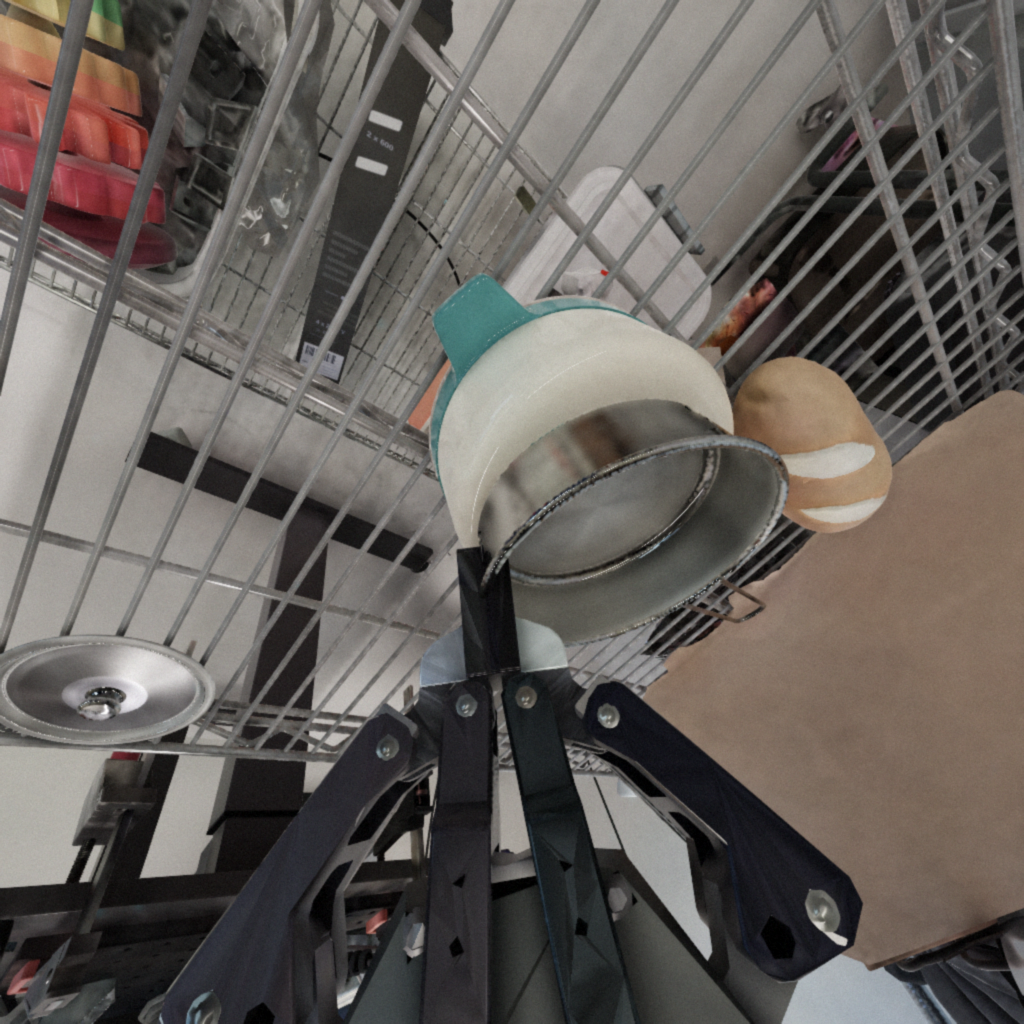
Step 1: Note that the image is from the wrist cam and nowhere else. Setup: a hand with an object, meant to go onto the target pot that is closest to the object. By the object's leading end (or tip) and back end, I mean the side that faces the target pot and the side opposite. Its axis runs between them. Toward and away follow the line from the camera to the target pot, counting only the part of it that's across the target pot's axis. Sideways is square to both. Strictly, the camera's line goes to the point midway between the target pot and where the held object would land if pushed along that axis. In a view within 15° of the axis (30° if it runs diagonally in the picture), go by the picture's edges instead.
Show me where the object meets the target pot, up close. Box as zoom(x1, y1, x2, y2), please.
zoom(190, 180, 740, 730)
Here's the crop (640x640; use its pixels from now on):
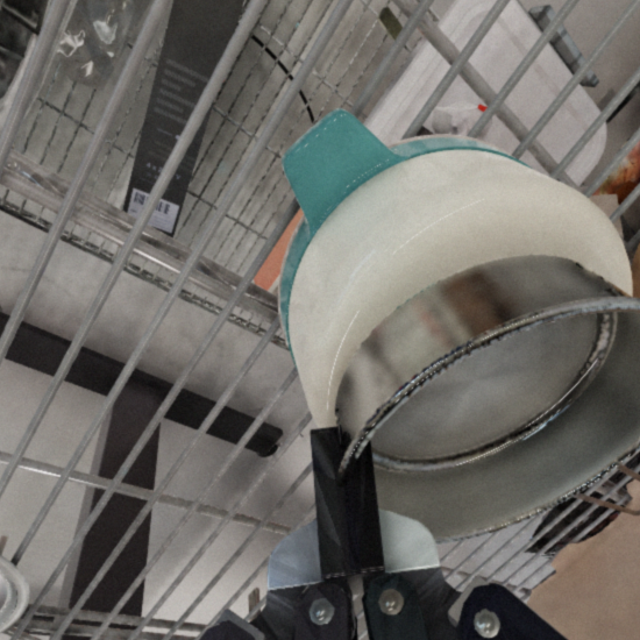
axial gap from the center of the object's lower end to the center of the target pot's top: 12.8 mm

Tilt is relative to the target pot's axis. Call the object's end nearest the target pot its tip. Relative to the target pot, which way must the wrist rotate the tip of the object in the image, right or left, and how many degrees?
Left, 6 degrees

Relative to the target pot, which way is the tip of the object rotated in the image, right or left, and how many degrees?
Right, 6 degrees
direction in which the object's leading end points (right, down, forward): [-0.29, -0.72, 0.63]
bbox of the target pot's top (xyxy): [328, 205, 630, 483]
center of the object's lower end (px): (473, 376)
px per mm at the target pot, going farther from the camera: 2.1
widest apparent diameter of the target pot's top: 336 px
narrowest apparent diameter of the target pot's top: 240 px

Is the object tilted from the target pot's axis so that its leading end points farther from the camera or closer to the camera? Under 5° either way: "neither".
closer

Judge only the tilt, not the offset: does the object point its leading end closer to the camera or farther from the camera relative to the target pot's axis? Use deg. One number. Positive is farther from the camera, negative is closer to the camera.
-10
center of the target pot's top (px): (485, 369)
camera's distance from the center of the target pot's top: 16.9 cm
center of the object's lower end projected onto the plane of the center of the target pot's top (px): (456, 354)

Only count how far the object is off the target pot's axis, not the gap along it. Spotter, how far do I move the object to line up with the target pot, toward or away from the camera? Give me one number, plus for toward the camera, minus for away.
-13.2 mm
